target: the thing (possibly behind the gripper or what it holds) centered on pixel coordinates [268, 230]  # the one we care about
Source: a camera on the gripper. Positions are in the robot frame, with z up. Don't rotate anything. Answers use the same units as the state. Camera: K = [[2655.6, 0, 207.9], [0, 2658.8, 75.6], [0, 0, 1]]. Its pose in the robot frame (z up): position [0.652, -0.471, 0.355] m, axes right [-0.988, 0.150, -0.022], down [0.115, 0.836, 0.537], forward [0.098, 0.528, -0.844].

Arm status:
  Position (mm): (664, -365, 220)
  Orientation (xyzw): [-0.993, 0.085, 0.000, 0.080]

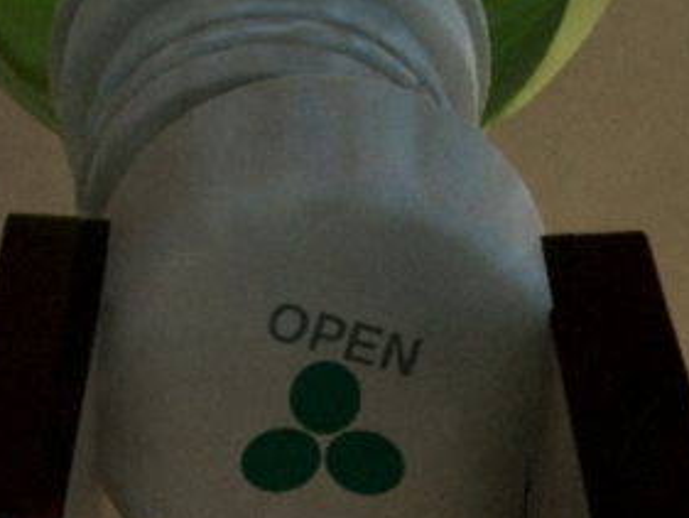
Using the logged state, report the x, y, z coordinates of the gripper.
(664, -365, 220)
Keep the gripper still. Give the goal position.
(664, -365, 220)
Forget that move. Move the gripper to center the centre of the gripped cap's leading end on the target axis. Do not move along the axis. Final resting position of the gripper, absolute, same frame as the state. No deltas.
(667, -365, 220)
